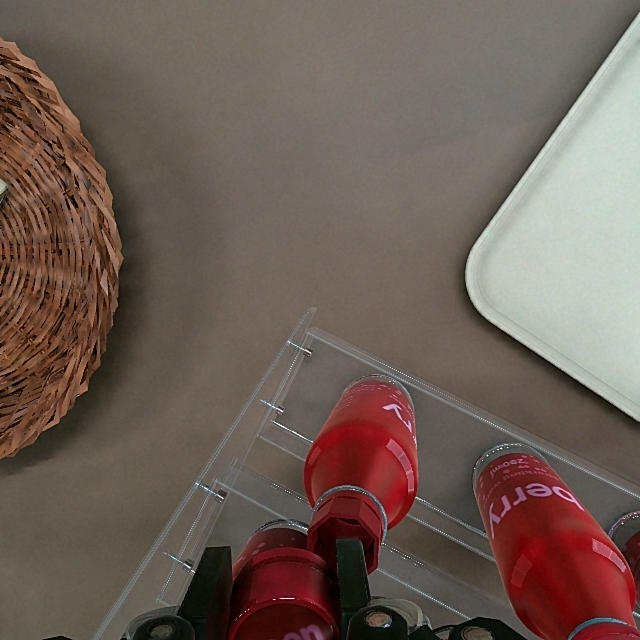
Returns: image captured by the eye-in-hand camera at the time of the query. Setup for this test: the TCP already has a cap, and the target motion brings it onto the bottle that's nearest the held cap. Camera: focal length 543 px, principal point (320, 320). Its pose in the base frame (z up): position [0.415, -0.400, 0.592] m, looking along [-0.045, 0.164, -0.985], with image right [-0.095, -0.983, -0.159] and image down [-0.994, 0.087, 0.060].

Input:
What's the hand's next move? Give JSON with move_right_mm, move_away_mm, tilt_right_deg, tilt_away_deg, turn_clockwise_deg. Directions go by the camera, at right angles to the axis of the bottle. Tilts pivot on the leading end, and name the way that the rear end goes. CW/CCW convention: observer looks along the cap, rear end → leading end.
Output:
{"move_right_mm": 10.9, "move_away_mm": -4.3, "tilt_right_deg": -13, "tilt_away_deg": -5, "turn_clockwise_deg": 0}

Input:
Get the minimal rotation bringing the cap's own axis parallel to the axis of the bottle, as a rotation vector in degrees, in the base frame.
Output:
[-10, 9, 0]

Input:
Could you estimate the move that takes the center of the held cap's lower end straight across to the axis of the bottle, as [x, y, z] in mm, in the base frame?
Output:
[-0.2, -11.7, 0.0]

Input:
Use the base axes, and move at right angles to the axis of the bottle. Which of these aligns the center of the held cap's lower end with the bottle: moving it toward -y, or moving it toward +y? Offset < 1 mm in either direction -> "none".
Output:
-y
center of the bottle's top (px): (342, 548)
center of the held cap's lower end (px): (286, 596)
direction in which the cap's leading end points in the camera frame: [-0.03, -0.21, 0.98]
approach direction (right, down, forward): [0.16, -0.06, 0.99]
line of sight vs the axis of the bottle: 27°
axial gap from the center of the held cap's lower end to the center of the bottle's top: 26.5 mm
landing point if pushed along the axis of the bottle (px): (305, 548)
